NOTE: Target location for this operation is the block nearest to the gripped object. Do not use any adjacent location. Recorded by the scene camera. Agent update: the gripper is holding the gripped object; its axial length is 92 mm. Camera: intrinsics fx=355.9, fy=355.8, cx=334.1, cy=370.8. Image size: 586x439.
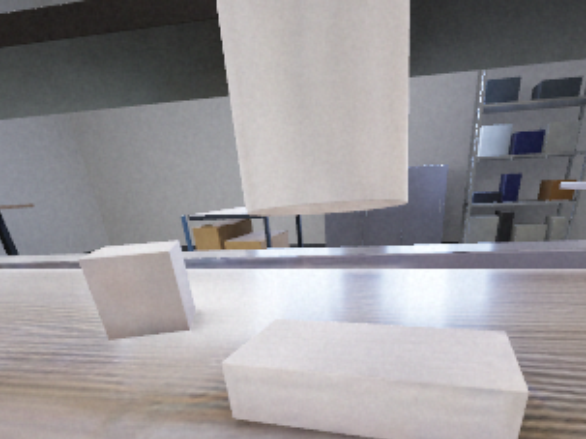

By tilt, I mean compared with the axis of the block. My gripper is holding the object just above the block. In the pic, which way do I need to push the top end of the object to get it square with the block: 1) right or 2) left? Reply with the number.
1

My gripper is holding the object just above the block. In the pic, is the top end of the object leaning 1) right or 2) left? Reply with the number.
2

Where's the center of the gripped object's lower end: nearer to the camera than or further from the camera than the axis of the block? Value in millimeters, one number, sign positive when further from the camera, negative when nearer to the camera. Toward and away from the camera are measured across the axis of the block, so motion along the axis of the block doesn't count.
-1.6

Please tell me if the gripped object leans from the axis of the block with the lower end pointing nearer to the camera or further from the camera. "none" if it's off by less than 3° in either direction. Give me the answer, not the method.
Nearer

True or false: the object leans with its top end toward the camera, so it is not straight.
False
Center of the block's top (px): (371, 345)
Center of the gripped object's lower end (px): (326, 209)
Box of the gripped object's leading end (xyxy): [246, 200, 406, 215]
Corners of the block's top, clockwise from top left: (219, 362), (275, 317), (506, 330), (530, 392)
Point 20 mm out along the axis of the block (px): (371, 255)
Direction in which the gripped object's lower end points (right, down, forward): [0.06, 0.93, 0.36]

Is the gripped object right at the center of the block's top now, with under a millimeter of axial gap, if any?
No
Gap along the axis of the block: 28.9 mm
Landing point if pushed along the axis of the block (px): (333, 349)
